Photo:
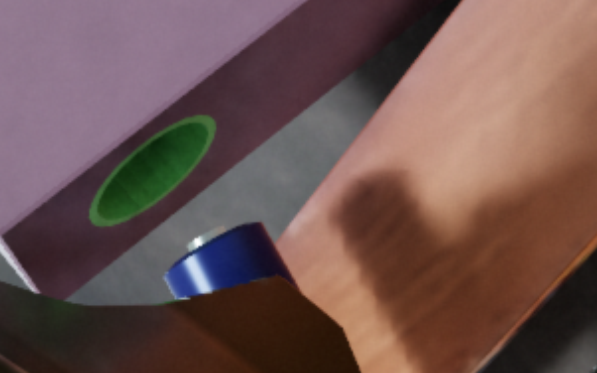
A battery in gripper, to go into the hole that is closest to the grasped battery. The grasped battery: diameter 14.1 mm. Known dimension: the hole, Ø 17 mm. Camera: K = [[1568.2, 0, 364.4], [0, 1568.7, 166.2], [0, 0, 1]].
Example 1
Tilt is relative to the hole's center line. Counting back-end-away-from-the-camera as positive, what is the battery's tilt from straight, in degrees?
11 degrees
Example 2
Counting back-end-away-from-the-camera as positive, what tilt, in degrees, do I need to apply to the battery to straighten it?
-11 degrees
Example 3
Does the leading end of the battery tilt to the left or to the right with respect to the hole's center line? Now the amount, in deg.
right, 12°
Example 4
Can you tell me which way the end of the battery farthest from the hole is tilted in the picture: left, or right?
Left
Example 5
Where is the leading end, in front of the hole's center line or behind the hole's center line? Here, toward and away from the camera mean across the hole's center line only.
behind
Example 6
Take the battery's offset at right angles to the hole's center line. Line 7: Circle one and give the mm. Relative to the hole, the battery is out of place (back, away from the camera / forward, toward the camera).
Back, away from the camera, 8.8 mm
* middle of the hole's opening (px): [153, 171]
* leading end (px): [205, 236]
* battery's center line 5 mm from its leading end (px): [224, 270]
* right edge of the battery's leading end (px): [246, 212]
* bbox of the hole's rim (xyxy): [97, 122, 208, 219]
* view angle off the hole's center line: 70°
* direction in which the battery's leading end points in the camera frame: [-0.50, -0.86, 0.09]
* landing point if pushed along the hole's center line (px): [166, 191]
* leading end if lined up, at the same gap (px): [193, 217]
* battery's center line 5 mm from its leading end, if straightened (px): [230, 264]
